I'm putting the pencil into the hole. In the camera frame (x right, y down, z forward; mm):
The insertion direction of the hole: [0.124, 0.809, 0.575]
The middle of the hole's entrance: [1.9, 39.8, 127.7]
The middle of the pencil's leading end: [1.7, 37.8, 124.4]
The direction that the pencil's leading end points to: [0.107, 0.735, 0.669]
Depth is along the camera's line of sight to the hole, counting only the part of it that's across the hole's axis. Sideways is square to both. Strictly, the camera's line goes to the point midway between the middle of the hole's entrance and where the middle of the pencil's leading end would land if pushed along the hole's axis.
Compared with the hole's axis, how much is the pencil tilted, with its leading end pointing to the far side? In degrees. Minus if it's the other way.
+7
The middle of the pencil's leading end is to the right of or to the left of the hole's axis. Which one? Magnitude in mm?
0.0 mm
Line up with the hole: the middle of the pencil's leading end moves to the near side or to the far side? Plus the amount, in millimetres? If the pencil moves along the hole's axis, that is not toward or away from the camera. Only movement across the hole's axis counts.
1.6 mm to the far side
